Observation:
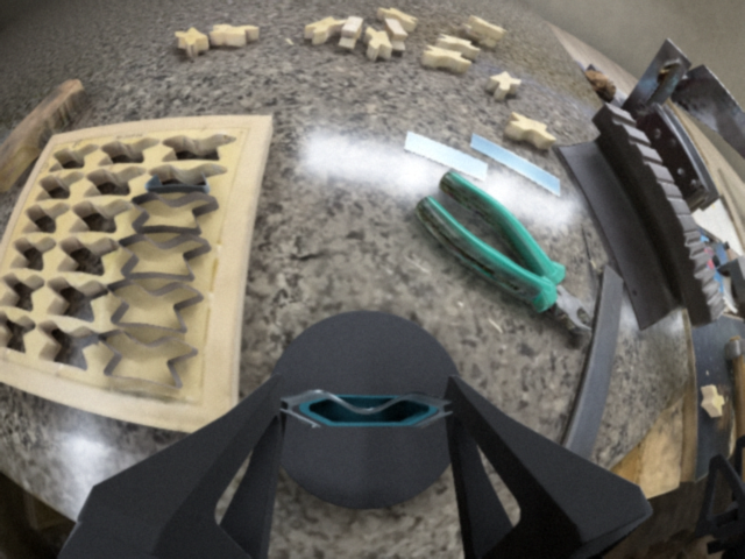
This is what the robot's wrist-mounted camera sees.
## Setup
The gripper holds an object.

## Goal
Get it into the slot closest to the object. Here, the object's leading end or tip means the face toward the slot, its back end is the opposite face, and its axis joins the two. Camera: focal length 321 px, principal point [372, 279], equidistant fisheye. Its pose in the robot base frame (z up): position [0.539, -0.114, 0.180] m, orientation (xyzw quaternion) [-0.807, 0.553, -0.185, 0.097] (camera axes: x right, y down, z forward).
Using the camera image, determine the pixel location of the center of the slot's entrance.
[371, 410]
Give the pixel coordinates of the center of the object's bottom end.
[365, 413]
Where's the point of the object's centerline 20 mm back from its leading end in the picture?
[366, 410]
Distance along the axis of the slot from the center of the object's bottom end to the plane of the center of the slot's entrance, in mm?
Unclear when looking along the axis: probably 20 to 38 mm. A look from the side would settle it.
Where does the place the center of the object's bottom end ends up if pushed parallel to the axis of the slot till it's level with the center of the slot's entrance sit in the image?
[354, 410]
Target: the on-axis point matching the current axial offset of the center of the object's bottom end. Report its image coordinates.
[386, 413]
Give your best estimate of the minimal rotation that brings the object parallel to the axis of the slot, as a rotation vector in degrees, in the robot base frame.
[10, -2, 0]
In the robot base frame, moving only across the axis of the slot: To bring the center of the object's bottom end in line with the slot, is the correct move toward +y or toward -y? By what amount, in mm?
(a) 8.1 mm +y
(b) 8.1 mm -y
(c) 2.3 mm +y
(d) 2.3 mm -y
b
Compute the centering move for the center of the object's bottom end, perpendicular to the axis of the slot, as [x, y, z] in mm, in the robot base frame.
[2.7, -8.1, 0.0]
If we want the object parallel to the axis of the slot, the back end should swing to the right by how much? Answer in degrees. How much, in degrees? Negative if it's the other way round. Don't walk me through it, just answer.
9
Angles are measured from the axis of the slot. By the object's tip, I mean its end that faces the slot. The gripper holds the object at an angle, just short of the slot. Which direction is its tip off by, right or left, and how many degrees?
Right, 9 degrees
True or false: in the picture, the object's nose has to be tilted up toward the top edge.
True
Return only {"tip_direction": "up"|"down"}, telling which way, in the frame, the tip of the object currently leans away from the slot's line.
{"tip_direction": "down"}
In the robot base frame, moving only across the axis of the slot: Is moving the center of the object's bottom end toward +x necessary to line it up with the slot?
yes
